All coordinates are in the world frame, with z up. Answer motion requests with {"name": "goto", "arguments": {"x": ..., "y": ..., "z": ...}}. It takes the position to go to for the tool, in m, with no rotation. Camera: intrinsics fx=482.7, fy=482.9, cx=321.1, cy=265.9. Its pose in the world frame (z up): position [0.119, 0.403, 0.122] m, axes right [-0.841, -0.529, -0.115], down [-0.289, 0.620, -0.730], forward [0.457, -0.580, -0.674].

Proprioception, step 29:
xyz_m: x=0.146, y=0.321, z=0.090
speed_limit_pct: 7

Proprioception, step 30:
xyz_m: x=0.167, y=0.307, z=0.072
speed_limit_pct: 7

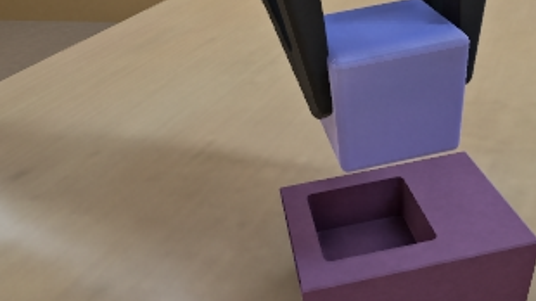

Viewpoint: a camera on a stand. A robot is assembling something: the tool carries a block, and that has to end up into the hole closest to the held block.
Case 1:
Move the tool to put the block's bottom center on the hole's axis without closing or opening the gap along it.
{"name": "goto", "arguments": {"x": 0.173, "y": 0.308, "z": 0.072}}
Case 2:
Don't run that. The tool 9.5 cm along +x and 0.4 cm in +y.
{"name": "goto", "arguments": {"x": 0.262, "y": 0.311, "z": 0.072}}
